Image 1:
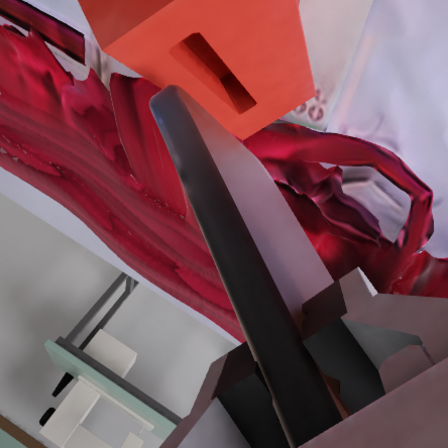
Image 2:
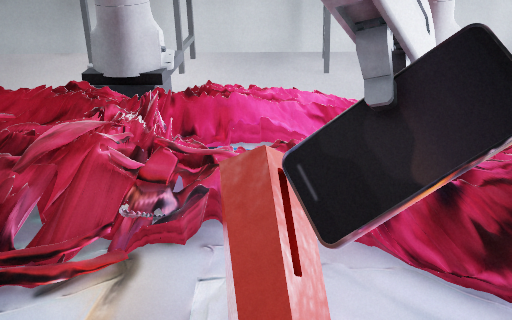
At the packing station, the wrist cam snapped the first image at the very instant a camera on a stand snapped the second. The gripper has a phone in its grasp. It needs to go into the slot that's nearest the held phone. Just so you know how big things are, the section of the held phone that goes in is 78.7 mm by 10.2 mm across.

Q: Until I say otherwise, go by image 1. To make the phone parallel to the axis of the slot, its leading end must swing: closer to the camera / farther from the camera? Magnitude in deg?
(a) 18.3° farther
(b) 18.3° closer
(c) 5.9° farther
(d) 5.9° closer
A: b
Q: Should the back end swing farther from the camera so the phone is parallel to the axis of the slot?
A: Yes
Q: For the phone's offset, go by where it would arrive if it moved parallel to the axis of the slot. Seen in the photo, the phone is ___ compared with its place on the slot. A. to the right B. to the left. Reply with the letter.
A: B
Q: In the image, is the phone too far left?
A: Yes
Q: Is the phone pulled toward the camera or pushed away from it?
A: pulled
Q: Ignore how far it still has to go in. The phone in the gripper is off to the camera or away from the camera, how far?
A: To the camera, 2.2 mm.
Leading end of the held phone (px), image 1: (215, 133)
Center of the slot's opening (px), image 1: (224, 84)
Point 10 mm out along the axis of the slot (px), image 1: (235, 103)
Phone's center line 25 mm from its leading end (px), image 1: (241, 180)
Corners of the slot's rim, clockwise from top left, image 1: (165, 51), (197, 29), (258, 103), (239, 115)
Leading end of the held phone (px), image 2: (302, 205)
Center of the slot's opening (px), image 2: (289, 220)
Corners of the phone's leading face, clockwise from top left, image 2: (278, 164), (284, 167), (326, 248), (321, 247)
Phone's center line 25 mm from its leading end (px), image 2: (332, 185)
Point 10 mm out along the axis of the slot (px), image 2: (301, 217)
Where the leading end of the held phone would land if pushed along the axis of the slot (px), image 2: (279, 212)
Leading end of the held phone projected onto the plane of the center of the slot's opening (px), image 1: (195, 97)
